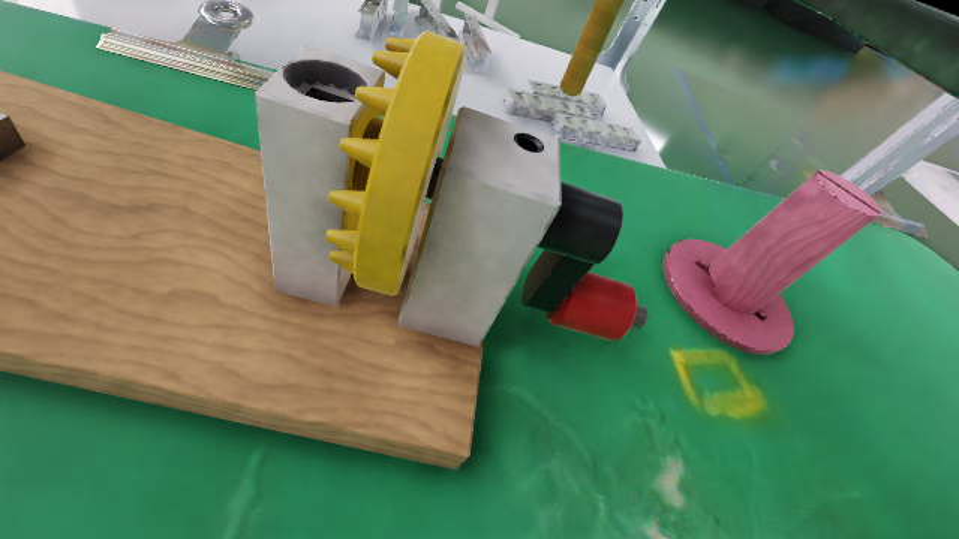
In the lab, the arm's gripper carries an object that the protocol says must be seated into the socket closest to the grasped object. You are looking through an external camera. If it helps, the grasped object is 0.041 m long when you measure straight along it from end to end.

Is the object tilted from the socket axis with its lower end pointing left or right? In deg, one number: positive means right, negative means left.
+2

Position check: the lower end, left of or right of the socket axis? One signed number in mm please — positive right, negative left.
+3.5
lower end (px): (568, 92)
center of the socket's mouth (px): (529, 142)
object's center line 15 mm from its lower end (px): (601, 18)
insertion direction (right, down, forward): [-0.29, 0.63, 0.72]
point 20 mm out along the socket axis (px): (564, 61)
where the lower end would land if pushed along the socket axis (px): (541, 149)
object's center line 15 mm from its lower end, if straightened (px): (603, 19)
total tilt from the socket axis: 2 deg
